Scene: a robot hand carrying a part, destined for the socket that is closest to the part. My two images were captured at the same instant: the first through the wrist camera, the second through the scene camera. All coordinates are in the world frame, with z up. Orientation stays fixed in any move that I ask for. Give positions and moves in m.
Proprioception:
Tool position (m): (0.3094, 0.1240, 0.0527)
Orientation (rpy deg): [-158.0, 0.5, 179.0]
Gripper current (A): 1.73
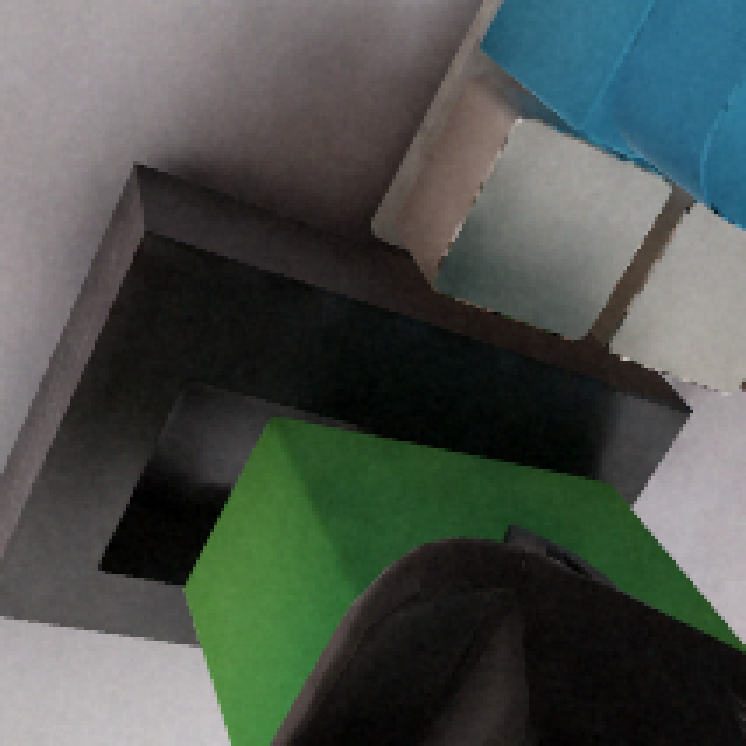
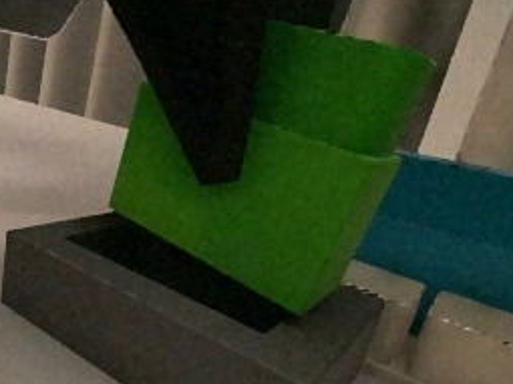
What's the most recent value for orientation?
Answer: [-158.0, 0.5, 179.0]
